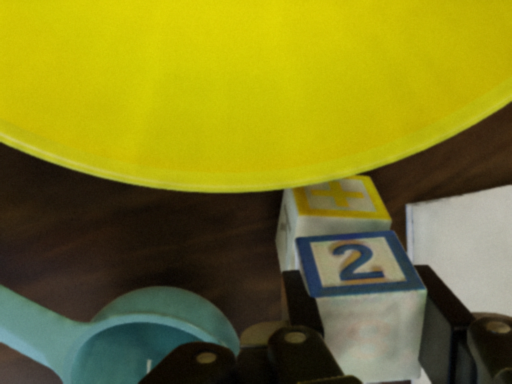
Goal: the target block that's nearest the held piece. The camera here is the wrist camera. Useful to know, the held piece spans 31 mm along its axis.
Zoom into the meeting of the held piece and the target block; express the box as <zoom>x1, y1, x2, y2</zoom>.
<zoom>230, 164, 450, 384</zoom>
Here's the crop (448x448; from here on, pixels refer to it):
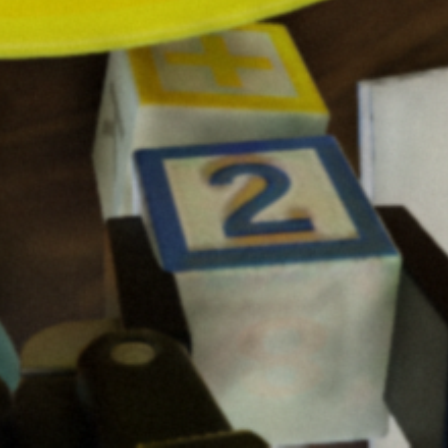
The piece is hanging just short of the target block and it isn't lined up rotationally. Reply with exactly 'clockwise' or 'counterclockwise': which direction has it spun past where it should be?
counterclockwise
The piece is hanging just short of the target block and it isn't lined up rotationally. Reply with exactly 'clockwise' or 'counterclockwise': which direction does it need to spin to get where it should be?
clockwise
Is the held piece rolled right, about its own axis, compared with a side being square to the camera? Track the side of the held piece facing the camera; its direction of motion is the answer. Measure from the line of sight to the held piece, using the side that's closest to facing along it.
yes
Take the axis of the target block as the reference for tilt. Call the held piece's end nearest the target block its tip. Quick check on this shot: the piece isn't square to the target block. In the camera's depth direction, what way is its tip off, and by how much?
Away from the camera, 5.0°
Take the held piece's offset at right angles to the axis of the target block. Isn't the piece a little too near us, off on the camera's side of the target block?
No
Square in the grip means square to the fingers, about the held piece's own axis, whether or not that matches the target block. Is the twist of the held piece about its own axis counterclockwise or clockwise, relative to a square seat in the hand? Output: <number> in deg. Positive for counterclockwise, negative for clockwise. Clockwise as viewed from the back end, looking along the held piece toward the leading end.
2.8
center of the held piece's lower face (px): (232, 225)
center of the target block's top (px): (217, 189)
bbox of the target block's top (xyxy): [109, 103, 333, 267]
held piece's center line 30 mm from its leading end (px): (277, 359)
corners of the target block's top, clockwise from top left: (137, 103), (333, 113), (290, 267), (109, 260)
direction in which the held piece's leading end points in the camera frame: [-0.05, -0.44, 0.90]
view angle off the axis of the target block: 39.2 degrees
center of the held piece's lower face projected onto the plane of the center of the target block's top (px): (223, 199)
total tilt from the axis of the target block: 5.0 degrees
